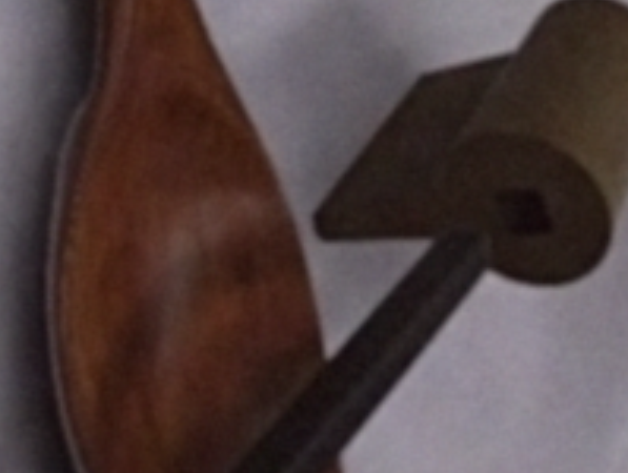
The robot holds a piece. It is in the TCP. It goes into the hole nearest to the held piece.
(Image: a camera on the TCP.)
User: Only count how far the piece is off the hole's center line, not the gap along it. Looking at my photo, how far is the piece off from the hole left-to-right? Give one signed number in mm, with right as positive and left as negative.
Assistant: -3.6 mm
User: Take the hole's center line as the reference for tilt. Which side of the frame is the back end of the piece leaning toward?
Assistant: Left
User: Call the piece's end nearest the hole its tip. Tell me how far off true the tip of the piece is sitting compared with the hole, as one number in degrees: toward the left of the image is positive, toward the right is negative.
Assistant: -6°
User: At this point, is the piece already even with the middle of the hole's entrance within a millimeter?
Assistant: no
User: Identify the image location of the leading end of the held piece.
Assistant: (470, 245)
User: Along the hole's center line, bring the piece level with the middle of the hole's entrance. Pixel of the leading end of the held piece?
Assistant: (486, 215)
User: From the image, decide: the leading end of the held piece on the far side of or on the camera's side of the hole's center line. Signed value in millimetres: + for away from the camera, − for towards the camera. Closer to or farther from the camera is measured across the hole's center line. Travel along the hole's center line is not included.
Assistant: 3.3
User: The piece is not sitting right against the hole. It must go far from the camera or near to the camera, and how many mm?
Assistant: Near to the camera, by 3.3 mm.
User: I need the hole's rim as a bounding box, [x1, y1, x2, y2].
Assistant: [489, 187, 555, 236]
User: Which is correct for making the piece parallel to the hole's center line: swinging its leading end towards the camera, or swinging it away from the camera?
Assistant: towards
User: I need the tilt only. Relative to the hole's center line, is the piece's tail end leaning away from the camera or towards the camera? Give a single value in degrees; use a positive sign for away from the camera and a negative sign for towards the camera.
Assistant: -4
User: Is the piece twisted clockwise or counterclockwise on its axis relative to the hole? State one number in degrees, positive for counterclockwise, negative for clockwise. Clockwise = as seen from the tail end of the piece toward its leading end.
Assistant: -12
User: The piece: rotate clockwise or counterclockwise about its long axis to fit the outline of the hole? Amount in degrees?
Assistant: counterclockwise, 12°
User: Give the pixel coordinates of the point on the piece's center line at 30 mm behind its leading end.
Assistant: (355, 381)
